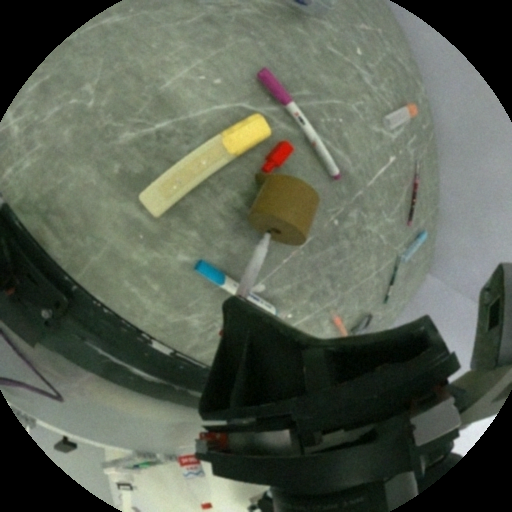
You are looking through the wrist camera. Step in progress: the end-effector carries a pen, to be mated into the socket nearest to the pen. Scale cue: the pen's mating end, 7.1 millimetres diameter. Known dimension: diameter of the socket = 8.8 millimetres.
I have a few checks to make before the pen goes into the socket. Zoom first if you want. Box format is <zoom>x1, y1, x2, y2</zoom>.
<zoom>210, 200, 310, 300</zoom>
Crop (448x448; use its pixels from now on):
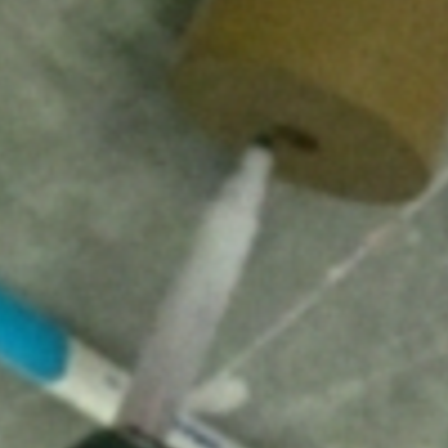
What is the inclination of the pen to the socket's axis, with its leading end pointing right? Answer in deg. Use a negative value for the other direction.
-1
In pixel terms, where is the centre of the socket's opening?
(295, 138)
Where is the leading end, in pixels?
(267, 136)
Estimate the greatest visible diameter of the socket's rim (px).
52 px
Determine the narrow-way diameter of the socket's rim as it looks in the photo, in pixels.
19 px
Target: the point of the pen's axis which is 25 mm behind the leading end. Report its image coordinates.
(212, 264)
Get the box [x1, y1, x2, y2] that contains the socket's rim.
[272, 124, 319, 151]
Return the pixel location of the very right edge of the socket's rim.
(319, 148)
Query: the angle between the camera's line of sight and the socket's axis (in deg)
69°
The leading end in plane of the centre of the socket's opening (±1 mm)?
yes
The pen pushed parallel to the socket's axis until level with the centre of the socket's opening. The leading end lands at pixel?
(268, 134)
